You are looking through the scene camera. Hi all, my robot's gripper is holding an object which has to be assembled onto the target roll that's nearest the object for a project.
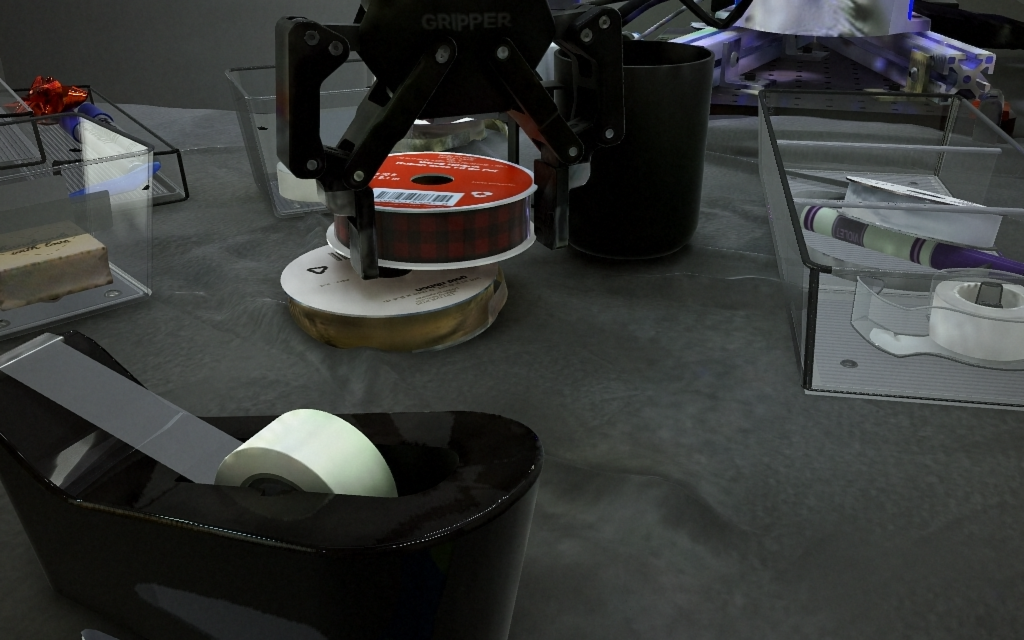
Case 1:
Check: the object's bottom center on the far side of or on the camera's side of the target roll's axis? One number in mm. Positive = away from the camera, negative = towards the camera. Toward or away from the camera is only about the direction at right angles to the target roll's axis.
9.9
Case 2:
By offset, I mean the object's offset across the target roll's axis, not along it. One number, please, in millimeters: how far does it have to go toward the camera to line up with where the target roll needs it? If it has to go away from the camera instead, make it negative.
+9.9 mm
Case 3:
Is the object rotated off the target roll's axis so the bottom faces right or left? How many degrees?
Left, 1.1°
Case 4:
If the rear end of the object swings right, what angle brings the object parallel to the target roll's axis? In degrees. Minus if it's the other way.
-1.1
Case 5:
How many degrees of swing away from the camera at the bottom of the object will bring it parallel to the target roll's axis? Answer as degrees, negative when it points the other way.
0.6
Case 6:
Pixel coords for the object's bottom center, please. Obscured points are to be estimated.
(433, 232)
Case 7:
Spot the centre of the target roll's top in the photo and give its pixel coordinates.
(418, 261)
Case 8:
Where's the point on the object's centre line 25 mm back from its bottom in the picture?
(431, 181)
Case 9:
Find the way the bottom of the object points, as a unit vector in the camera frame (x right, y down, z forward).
[-0.01, 0.91, 0.41]
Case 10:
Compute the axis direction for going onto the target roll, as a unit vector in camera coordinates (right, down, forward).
[0.01, 0.91, 0.42]
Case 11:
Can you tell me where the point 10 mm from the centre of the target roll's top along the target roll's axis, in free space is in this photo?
(417, 241)
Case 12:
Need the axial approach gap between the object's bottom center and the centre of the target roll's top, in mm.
11.0 mm
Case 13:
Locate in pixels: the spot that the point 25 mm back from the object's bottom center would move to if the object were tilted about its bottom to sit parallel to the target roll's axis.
(430, 181)
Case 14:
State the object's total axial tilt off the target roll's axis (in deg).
1.2°
